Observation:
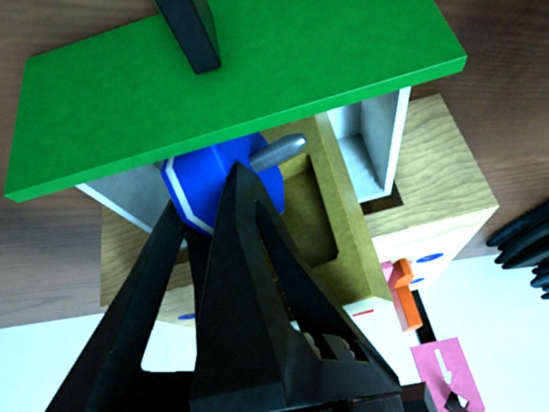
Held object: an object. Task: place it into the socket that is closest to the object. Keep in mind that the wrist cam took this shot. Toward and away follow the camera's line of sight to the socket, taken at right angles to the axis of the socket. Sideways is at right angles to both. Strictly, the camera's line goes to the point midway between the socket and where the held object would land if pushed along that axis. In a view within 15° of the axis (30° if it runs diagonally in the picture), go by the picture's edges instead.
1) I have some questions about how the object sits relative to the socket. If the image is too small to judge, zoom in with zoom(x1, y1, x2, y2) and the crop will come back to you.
zoom(100, 90, 350, 340)
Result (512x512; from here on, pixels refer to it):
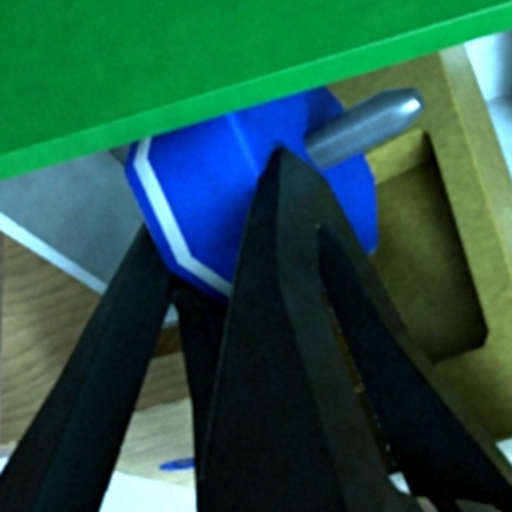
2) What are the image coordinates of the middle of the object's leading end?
[328, 235]
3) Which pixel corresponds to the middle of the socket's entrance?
[389, 255]
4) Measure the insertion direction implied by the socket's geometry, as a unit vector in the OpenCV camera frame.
[0.51, 0.29, 0.81]
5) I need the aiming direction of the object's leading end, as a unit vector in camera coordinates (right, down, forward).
[0.56, 0.51, 0.66]
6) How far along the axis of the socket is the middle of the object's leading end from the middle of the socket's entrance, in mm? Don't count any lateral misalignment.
3 mm
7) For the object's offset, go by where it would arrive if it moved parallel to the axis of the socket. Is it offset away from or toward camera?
Away
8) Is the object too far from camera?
Yes
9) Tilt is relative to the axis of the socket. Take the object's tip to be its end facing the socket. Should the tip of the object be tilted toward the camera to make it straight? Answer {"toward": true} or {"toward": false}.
{"toward": false}
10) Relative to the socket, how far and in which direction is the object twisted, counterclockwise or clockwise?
It's twisted 3° clockwise.
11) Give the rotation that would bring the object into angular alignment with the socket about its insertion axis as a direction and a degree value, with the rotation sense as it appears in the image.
anticlockwise 3 deg
